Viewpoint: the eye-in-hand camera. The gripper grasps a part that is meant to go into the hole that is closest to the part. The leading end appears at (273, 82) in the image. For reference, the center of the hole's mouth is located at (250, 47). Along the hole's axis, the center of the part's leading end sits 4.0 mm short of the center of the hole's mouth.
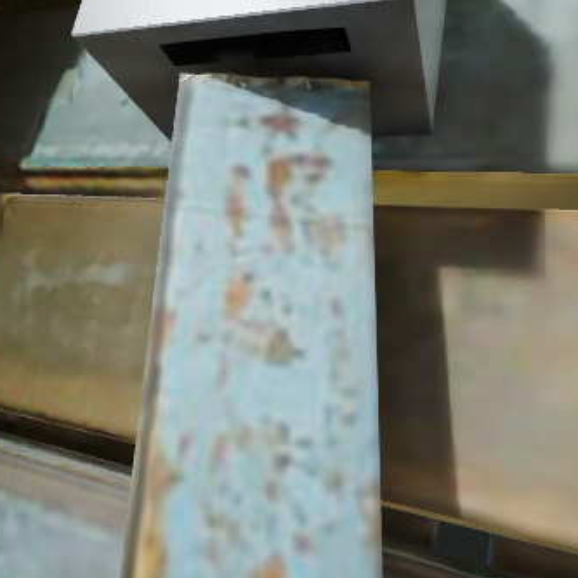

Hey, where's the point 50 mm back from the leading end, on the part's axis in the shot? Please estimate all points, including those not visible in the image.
(263, 290)
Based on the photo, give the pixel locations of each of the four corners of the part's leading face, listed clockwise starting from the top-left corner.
(180, 69), (370, 75), (364, 95), (183, 89)
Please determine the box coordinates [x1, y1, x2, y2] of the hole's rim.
[159, 27, 351, 66]
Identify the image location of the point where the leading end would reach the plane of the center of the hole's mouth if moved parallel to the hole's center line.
(276, 67)
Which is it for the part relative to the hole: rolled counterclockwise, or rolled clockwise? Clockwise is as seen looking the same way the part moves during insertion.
clockwise
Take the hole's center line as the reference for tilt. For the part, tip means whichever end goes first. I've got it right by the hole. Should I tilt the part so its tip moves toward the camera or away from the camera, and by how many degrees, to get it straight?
Tip toward the camera, 5°
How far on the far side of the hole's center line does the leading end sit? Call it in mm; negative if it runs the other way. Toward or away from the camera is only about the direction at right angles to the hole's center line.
5
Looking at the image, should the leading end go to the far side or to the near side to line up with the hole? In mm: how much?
near side, 5 mm
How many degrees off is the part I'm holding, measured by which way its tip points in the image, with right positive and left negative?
-7°
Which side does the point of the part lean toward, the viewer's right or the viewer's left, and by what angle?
The viewer's left, 7°
